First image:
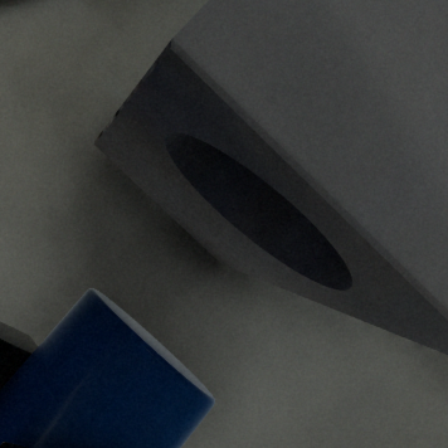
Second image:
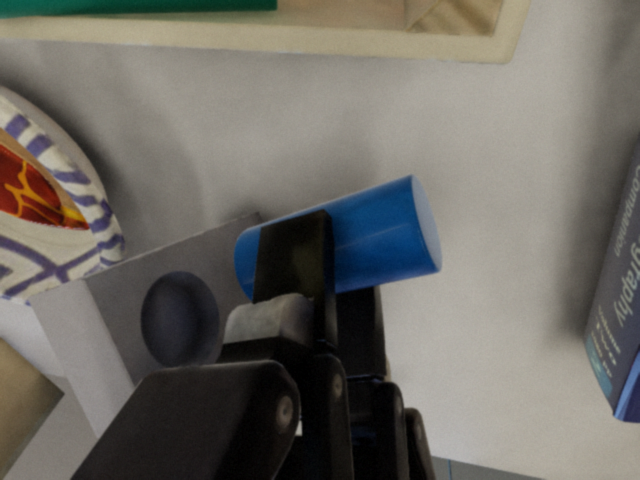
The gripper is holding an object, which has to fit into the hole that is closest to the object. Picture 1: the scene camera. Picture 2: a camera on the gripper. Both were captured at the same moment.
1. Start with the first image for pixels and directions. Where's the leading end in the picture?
(152, 341)
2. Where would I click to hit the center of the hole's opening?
(250, 212)
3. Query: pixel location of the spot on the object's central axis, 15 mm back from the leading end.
(95, 410)
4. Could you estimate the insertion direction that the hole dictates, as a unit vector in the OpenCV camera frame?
[0.67, -0.73, 0.14]
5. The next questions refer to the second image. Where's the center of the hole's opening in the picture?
(184, 319)
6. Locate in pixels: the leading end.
(260, 267)
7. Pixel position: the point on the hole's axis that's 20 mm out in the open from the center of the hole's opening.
(229, 309)
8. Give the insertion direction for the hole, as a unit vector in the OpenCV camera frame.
[-0.88, 0.24, 0.42]
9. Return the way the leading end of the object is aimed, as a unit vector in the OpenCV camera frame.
[-0.86, 0.25, 0.44]
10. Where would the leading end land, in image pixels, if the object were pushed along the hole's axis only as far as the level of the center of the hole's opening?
(209, 280)
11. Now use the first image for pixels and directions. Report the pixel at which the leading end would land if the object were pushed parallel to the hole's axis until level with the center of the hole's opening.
(242, 236)
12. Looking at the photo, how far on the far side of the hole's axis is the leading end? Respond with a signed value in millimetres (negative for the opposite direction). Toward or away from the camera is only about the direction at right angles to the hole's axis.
19.2
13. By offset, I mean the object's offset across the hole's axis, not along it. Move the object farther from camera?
No
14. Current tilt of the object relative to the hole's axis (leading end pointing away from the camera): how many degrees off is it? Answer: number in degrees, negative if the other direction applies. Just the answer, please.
1
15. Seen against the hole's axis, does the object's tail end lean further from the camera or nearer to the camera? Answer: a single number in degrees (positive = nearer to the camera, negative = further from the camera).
1
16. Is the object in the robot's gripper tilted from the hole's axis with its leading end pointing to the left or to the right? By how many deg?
1° left
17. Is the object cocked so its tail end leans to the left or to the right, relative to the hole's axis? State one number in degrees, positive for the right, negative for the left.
1
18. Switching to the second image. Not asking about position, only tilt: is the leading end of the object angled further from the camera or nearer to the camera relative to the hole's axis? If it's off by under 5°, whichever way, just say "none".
none
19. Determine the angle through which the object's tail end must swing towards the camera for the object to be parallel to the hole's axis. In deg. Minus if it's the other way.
-1
